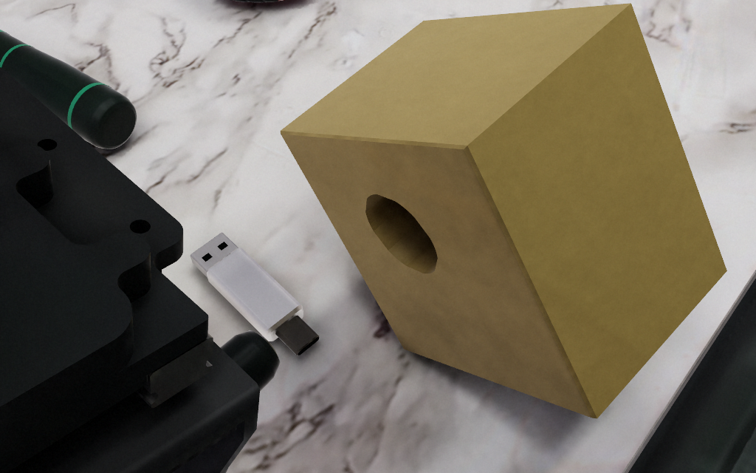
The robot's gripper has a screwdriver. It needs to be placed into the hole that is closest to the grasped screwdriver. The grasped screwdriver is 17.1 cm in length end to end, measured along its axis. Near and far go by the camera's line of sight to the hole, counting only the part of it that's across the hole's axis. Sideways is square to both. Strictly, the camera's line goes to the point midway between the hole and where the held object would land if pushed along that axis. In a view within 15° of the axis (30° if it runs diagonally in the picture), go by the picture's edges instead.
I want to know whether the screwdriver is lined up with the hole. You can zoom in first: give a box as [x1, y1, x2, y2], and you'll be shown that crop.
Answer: [190, 163, 500, 473]
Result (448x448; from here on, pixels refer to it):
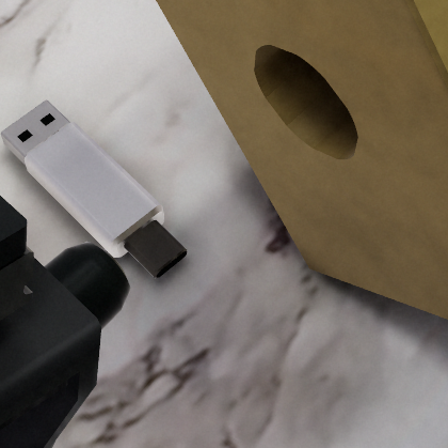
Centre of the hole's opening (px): x=304, y=103
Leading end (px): x=112, y=262
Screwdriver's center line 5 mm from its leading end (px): x=87, y=285
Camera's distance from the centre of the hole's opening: 22.3 cm
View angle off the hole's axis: 65 degrees
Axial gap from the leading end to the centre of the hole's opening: 41.2 mm
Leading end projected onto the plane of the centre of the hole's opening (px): x=305, y=91

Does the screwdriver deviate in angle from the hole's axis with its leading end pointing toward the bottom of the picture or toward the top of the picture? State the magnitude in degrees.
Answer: 1 degree up

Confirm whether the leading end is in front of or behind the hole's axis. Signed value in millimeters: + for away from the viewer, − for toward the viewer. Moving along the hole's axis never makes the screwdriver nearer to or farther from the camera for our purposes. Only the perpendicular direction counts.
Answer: -3.1

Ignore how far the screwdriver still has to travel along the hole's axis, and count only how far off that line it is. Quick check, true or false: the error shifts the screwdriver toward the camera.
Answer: True

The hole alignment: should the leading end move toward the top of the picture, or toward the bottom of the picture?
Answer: Down

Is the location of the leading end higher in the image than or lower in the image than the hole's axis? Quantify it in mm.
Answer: 1.3 mm higher

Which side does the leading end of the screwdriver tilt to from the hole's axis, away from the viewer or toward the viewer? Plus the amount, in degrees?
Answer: 1 degree toward
